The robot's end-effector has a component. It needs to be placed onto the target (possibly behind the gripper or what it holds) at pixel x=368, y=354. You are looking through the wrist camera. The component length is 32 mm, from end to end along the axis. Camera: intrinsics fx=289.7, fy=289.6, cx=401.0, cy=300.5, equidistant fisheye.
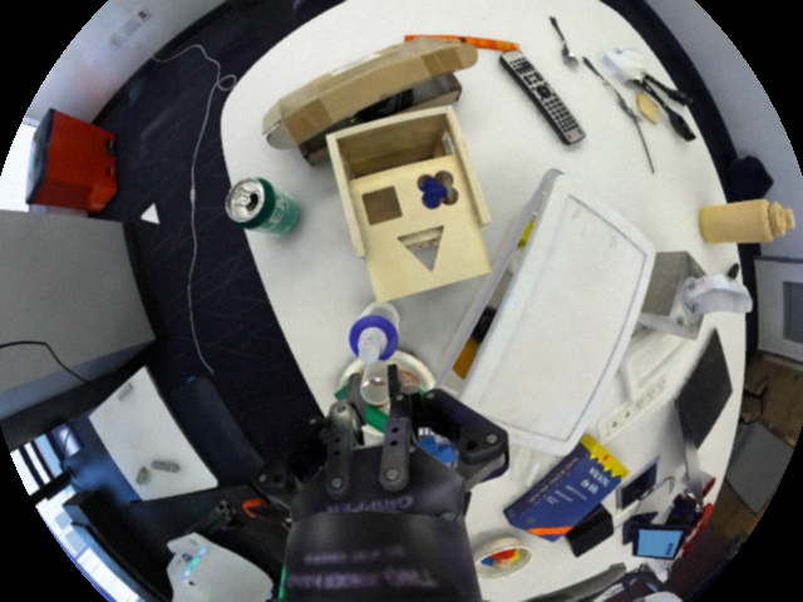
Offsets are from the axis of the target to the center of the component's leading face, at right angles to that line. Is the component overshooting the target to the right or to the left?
right

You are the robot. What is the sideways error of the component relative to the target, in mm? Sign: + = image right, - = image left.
+12.6 mm

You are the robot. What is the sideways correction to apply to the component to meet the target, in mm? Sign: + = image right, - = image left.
-12.6 mm

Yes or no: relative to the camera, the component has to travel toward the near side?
Yes

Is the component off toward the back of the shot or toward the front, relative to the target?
Toward the back
